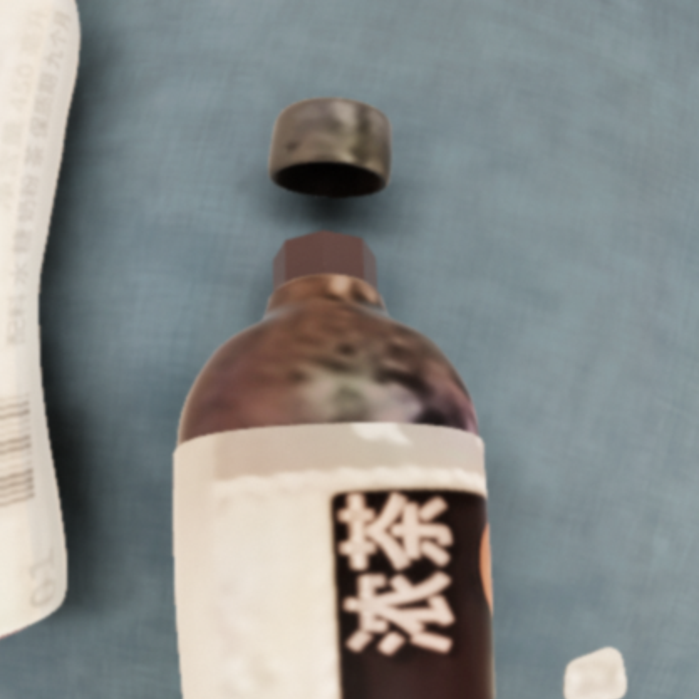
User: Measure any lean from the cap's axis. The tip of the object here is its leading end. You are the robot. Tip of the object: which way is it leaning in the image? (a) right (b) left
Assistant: b

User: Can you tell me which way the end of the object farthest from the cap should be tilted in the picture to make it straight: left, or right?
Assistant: Left

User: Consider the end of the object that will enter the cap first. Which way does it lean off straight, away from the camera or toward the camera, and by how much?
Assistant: Away from the camera, 19°

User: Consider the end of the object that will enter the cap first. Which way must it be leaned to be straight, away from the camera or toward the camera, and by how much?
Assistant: Toward the camera, 19°

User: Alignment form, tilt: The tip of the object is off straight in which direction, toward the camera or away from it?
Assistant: The tip is off straight by 19° away from the camera.
